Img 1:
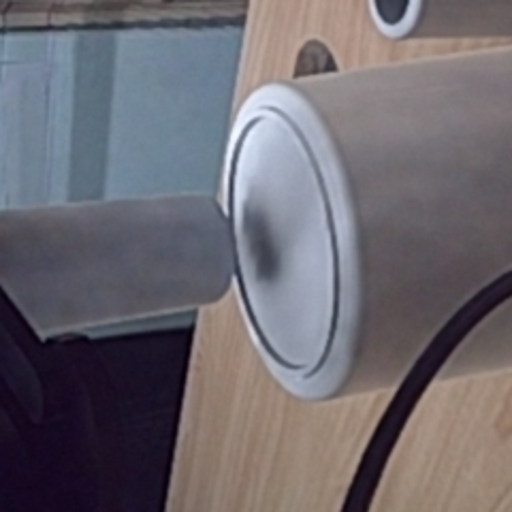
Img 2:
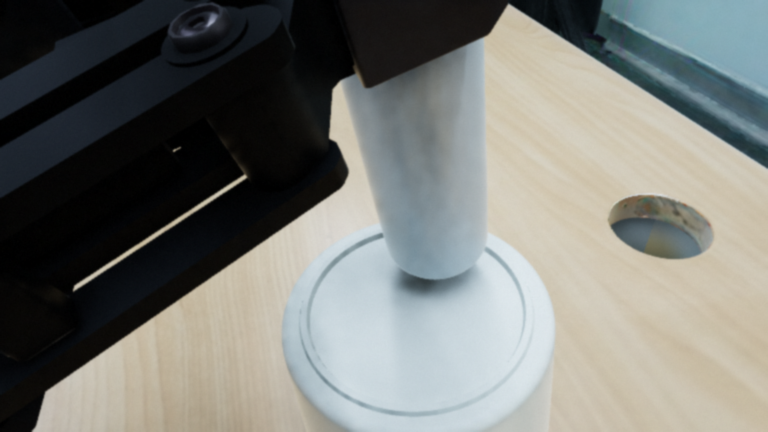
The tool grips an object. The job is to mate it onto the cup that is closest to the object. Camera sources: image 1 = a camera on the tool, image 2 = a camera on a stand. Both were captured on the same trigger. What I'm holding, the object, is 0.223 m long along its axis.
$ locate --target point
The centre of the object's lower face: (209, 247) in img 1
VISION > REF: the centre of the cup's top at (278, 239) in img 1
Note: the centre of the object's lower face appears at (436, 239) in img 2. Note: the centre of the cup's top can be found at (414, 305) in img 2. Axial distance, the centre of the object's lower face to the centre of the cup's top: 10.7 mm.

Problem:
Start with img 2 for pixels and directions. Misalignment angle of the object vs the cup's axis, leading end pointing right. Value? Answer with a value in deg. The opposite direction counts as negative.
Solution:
4
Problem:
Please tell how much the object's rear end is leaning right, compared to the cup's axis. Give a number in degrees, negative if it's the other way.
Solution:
-4
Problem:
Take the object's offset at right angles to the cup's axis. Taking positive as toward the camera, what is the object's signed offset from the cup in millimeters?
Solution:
-11.5 mm
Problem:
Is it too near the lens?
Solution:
No
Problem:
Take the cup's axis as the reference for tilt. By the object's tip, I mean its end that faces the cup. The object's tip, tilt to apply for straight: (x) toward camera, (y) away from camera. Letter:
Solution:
x
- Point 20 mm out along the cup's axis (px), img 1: (185, 253)
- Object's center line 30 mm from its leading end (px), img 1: (76, 264)
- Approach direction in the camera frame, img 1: [0.93, -0.08, 0.36]
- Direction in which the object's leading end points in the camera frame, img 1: [0.85, -0.03, 0.52]
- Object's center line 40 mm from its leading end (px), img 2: (417, 110)
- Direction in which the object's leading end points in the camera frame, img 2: [0.17, 0.62, 0.77]
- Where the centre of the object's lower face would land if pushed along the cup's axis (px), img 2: (437, 268)
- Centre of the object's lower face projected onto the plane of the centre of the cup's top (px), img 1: (255, 240)
